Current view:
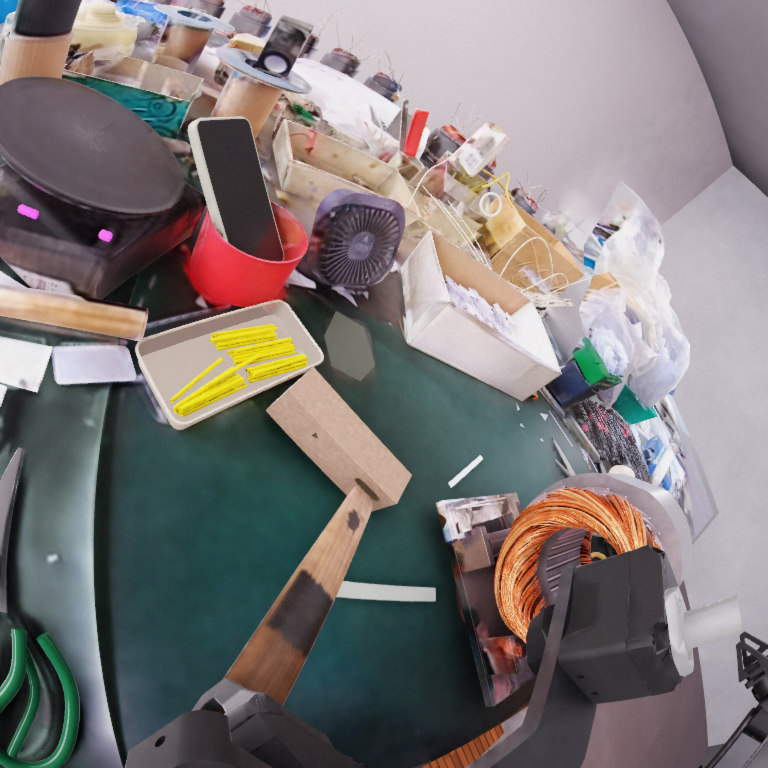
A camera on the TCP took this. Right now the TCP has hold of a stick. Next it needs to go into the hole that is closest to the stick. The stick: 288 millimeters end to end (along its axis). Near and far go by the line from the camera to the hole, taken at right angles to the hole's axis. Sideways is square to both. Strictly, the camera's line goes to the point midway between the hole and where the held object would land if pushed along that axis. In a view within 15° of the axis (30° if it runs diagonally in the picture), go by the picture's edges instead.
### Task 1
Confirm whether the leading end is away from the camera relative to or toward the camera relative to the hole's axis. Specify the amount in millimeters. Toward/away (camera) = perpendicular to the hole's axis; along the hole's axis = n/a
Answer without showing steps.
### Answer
0 mm

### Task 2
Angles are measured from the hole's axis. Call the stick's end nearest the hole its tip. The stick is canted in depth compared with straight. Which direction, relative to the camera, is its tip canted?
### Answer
Away from the camera

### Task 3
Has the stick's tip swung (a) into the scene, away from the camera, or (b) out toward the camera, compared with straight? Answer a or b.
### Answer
a

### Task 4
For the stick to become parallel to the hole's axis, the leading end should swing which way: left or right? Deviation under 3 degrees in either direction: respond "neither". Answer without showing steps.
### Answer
neither

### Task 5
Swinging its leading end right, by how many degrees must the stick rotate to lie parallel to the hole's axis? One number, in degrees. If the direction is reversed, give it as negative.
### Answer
2
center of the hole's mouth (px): (367, 489)
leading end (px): (365, 493)
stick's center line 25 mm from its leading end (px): (356, 510)
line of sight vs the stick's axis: 33 degrees
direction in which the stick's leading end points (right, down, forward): [0.21, -0.22, 0.95]
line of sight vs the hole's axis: 55 degrees
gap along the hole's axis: 4 mm
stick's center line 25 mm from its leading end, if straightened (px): (350, 517)
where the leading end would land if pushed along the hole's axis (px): (367, 490)
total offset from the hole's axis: 0 mm
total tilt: 23 degrees
